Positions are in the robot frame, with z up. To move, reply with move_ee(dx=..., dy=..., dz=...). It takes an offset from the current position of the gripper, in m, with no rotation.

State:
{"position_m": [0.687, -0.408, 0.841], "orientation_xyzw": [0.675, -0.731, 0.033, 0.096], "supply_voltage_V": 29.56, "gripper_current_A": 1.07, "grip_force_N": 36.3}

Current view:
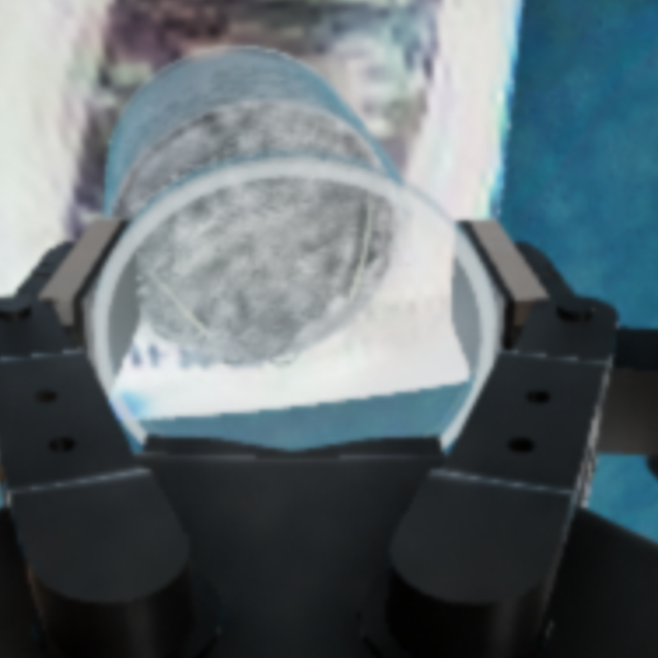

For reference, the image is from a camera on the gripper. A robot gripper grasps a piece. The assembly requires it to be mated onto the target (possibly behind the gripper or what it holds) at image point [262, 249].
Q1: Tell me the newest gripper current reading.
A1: 1.07 A
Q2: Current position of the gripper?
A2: [0.687, -0.408, 0.841]
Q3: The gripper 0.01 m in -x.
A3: move_ee(dx=-0.010, dy=0.000, dz=0.000)
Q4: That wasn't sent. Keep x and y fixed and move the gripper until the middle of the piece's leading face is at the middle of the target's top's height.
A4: move_ee(dx=0.000, dy=0.000, dz=-0.029)
